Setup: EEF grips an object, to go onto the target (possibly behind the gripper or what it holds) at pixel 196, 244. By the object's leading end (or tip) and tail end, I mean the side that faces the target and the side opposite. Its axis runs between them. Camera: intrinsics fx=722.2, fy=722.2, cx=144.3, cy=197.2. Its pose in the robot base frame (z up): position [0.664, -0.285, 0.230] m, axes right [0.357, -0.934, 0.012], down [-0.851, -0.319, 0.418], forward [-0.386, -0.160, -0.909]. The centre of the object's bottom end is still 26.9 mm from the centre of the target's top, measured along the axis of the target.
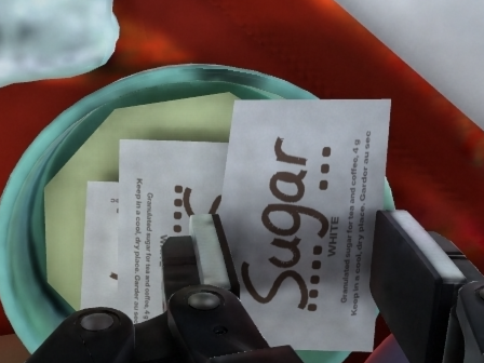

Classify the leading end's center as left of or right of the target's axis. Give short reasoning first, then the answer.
Leading end at (298, 234), target at (196, 244)
Gap along the axis ≈ 26.9 mm
Pushed straight on, it lands at (277, 187)
Its miss has a component of 93.3 px right
Scale that way ≈ 3.74 px/mm
Offset = 93.3 / 3.74 = 24.9 mm
Answer: right

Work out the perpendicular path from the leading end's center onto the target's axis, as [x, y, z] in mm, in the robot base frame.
[-23.3, 13.4, 0.0]

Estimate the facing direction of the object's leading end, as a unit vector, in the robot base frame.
[-0.01, 0.00, -1.00]

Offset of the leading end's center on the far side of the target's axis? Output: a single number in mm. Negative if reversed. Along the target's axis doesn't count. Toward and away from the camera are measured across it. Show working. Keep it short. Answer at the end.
Leading end at (298, 234), target at (196, 244)
Gap along the axis ≈ 26.9 mm
Pushed straight on, it lands at (277, 187)
Its miss has a component of 33.2 px closer to the camera
Scale that way ≈ 3.31 px/mm
Offset = 33.2 / 3.31 = 10.0 mm
Answer: -10.0

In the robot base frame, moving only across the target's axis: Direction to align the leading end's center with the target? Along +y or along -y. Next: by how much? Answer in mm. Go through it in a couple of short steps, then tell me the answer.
Move right ≈ -25.0 mm, along [0.62, -0.79, 0.00]
Move farther from the camera ≈ 10.1 mm, along [-0.79, -0.62, 0.00]
y: -25.0 × -0.79 + 10.1 × -0.62 = 13.5 mm
Answer: +y, 13.5 mm

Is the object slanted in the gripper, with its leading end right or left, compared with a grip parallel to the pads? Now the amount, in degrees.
right, 1 deg

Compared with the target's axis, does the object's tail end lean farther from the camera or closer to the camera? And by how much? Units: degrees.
closer, 1 deg
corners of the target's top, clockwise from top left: (138, 166), (260, 165), (249, 316), (139, 317)
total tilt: 1 deg
